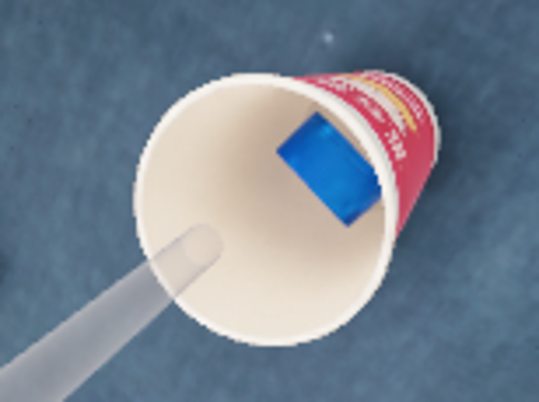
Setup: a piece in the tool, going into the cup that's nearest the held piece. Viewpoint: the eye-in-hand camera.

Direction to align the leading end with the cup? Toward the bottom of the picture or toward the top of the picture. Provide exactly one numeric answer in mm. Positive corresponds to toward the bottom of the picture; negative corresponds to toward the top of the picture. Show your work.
Leading end at [202, 244], cup at [252, 219]
Gap along the axis ≈ 29.3 mm
Pushed straight in, it lands at [248, 215]
Its miss has a component of 3.0 px toward the top of the picture
Scale that way ≈ 3.38 px/mm
Offset = 3.0 / 3.38 = 0.9 mm
=> 0.9
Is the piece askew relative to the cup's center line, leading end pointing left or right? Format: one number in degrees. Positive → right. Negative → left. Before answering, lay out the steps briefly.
Leading end at [202, 244]
50 mm back along its center line: [119, 313]
If it were straight, that would be at [99, 312]
The difference has a component of 20.7 px right
At about 4.14 px/mm, that's 20.7 / 4.14 = 5.0 mm
Its tail end leans asin(5.0 / 50) = 6° that way, so its leading end points left
=> -6
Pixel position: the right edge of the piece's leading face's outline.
[223, 248]
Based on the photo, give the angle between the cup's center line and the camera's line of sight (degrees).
28 degrees
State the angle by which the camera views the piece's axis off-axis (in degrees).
26 degrees
